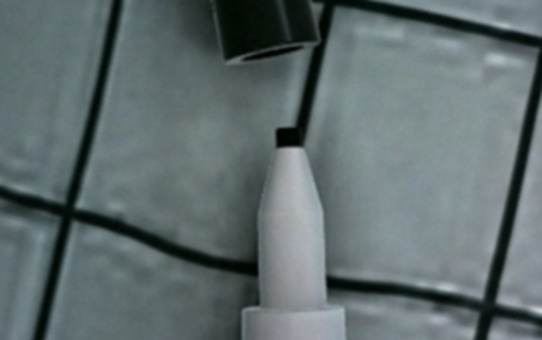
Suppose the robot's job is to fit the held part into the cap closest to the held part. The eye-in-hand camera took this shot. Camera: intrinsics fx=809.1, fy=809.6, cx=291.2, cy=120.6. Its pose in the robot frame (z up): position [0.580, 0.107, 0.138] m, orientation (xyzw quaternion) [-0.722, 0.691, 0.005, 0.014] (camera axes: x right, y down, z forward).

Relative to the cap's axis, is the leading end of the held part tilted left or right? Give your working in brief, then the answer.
Leading end at (288, 128)
20 mm back along its center line: (291, 258)
If it were straight, that would be at (315, 254)
The difference has a component of 23.7 px left
At about 6.5 px/mm, that's 23.7 / 6.5 = 3.6 mm
Its tail end leans asin(3.6 / 20) = 10° that way, so its leading end points right
Answer: right

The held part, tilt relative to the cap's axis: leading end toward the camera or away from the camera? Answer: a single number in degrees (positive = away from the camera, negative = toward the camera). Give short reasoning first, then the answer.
If it were straight, the held part would be seen about 89° from end-on
It's seen about 81° from end-on
Its tail end leans 89 - 81 = 8° toward the camera, so its leading end points away from the camera
Answer: 8

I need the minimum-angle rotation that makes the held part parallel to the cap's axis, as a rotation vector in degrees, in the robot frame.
[2, -8, 10]

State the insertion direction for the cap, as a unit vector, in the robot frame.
[0.97, 0.25, 0.00]
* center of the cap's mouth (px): (272, 53)
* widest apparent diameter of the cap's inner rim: 64 px
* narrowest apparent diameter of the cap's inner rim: 7 px
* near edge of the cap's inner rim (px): (271, 50)
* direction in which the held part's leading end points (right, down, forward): [-0.03, -0.99, 0.16]
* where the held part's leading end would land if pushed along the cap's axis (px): (271, 52)
